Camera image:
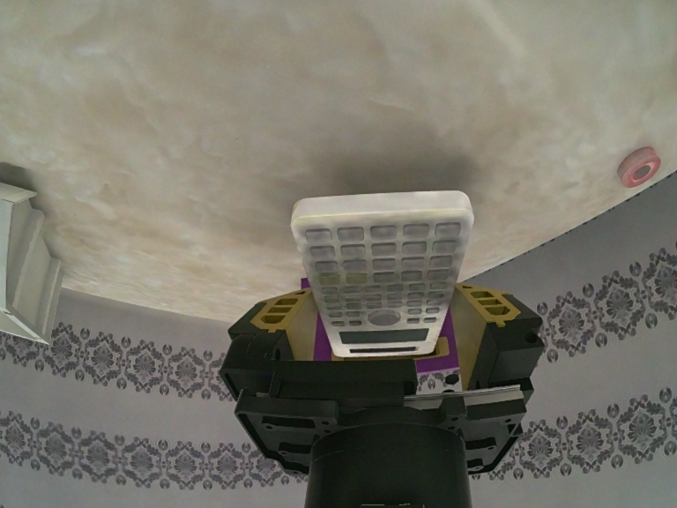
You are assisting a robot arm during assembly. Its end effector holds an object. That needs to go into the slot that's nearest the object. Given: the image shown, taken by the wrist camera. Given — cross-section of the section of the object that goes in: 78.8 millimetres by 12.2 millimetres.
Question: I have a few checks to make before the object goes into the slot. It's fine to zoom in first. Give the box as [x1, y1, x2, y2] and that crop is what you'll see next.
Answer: [270, 160, 500, 390]
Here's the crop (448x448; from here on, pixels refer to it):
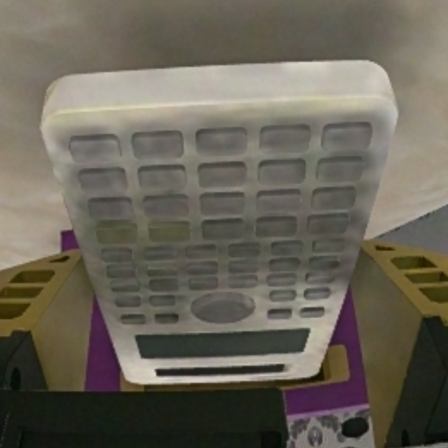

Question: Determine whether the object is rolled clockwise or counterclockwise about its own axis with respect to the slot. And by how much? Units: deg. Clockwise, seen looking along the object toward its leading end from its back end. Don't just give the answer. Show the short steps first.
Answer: Across its leading end, its midline runs from (133, 371) to (309, 365)
Matched to the slot, that would run from (133, 377) to (308, 359)
So it's rolled about 4° clockwise
Answer: Clockwise, 4°

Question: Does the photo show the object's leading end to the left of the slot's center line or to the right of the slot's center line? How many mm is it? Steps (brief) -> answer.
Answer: Leading end at (221, 369), slot at (235, 376)
Gap along the axis ≈ 1.9 mm
Pushed straight in, it lands at (221, 370)
Its miss has a component of 13.0 px left
Scale that way ≈ 2.41 px/mm
Offset = 13.0 / 2.41 = 5.4 mm
Answer: Left, 5.4 mm

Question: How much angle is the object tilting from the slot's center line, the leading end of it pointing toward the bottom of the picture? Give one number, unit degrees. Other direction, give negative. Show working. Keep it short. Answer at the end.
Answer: Leading end at (221, 369)
50 mm back along its center line: (222, 319)
If it were straight, that would be at (221, 344)
The difference has a component of 26.0 px toward the top of the picture
At about 2.83 px/mm, that's 26.0 / 2.83 = 9.2 mm
Its back end leans asin(9.2 / 50) = 11° that way, so its leading end points toward the bottom of the picture
Answer: +11

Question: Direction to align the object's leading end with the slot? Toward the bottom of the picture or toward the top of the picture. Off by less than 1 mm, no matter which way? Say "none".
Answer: Down

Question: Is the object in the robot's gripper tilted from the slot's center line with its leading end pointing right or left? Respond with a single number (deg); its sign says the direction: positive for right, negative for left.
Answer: -1

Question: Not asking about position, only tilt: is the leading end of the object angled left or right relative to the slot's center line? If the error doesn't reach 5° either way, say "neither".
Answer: neither

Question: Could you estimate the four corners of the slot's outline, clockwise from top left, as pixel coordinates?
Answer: (138, 370), (327, 349), (331, 380), (140, 401)

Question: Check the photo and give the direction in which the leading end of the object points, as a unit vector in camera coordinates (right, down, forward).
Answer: [0.12, 0.60, 0.79]
